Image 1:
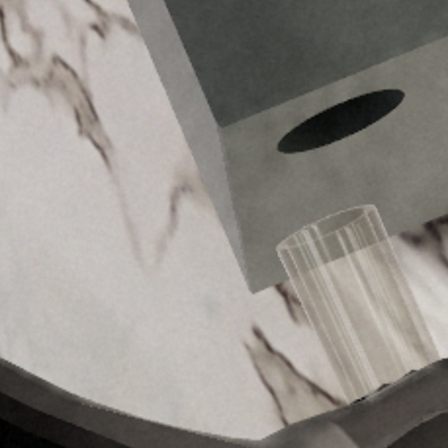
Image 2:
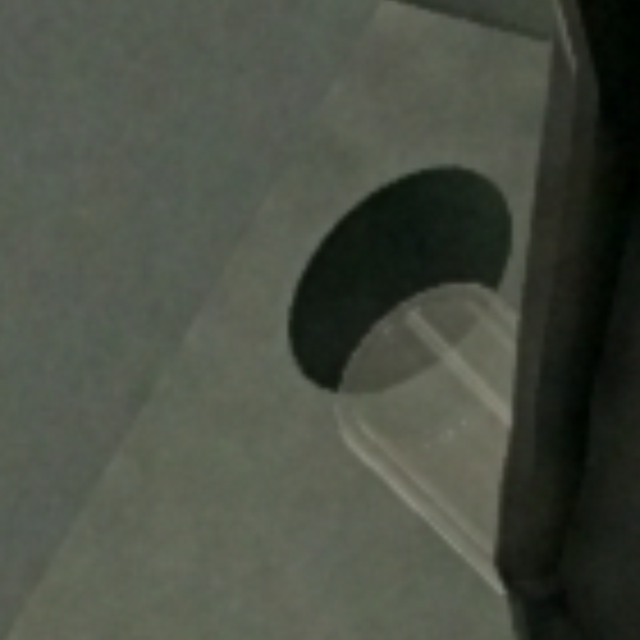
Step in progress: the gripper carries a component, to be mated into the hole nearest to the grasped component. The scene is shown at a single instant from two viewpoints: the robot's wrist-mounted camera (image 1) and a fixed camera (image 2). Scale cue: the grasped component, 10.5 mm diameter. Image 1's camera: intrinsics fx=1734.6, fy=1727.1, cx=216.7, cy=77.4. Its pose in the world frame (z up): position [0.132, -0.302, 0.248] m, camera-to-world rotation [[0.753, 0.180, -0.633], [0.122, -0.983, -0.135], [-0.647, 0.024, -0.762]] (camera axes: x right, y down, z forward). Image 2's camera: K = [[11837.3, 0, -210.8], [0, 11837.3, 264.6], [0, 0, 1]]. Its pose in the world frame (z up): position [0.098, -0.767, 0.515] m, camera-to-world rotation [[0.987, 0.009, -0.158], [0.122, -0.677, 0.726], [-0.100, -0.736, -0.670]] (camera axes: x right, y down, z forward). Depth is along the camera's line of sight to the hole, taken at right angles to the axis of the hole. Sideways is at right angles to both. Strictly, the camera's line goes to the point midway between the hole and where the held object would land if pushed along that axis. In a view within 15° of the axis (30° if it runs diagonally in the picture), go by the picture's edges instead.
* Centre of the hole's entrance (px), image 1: (340, 121)
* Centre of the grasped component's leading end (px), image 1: (325, 227)
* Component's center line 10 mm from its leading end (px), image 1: (367, 321)
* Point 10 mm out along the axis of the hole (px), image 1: (382, 212)
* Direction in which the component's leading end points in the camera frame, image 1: [-0.39, -0.88, 0.27]
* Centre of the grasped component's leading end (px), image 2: (422, 368)
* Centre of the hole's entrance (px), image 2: (400, 281)
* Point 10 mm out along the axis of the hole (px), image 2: (512, 387)
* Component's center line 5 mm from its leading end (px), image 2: (478, 424)
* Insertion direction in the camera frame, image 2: [-0.53, -0.53, 0.66]
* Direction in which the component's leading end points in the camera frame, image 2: [-0.52, -0.55, 0.65]
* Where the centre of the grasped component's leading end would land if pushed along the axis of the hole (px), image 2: (321, 271)
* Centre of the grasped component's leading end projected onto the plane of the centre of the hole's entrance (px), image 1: (288, 144)

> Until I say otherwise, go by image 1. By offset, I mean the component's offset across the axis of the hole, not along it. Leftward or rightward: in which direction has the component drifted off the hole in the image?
Leftward

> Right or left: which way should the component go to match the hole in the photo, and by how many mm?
Right, 6 mm

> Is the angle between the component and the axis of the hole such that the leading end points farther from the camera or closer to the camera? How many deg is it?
1.5° closer

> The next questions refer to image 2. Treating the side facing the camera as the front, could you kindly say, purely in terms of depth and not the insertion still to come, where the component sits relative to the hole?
In front of it
